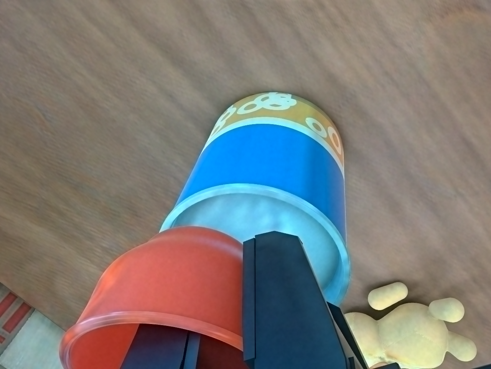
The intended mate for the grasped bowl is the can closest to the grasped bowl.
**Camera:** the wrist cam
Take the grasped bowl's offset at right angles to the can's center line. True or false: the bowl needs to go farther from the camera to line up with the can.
True

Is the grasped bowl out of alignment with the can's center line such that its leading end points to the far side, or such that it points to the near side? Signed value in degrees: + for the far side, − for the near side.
-9

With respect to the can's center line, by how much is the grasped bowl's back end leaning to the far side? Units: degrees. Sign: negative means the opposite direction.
9

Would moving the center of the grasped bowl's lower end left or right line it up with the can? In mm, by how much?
Right, 14 mm

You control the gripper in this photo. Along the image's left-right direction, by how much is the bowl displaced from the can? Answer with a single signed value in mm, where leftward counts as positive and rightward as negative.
+14 mm

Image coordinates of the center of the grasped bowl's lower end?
x=202, y=260

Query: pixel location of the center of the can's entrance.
x=250, y=270

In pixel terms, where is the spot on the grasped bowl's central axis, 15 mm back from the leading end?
x=189, y=312

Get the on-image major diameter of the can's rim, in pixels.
184 px

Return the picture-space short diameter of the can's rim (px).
136 px

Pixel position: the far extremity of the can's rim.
x=231, y=329

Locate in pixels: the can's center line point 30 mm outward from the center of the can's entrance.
x=233, y=345

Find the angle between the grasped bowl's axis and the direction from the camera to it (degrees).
52°

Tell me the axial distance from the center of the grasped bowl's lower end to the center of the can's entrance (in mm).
27 mm

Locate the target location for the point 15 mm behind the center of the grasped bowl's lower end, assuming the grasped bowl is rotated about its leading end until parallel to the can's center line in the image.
x=186, y=304
